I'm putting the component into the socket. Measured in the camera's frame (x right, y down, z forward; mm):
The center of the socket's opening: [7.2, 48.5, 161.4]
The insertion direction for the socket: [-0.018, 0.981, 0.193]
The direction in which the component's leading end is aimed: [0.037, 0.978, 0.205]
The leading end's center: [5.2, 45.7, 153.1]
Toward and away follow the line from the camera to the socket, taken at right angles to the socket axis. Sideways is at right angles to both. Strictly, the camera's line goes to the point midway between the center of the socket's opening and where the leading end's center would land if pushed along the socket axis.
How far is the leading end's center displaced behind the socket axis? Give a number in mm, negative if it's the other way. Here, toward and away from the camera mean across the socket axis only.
-8

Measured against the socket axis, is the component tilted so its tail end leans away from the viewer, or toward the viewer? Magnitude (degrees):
1° toward

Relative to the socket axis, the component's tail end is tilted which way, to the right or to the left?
left

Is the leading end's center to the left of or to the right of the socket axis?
left
